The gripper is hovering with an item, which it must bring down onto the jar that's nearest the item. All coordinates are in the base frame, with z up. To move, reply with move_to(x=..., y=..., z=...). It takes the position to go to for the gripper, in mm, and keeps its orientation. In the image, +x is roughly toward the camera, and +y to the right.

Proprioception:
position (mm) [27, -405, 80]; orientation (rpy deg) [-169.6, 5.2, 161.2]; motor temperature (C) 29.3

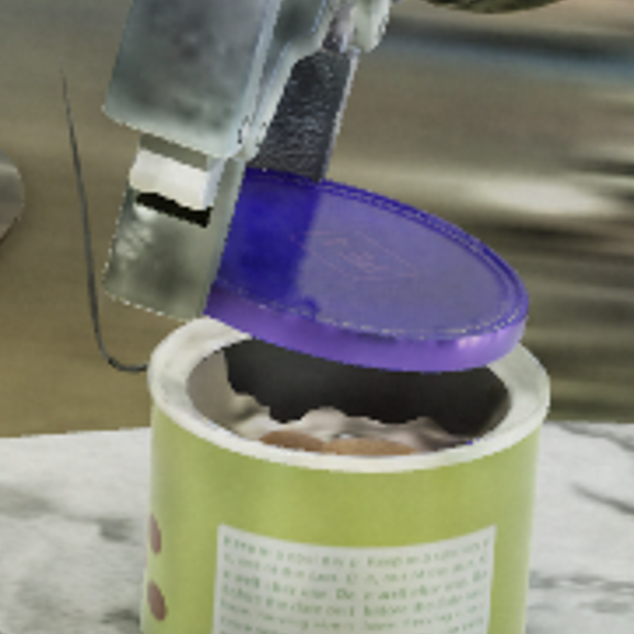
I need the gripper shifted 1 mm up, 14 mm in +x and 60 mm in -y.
move_to(x=41, y=-465, z=81)
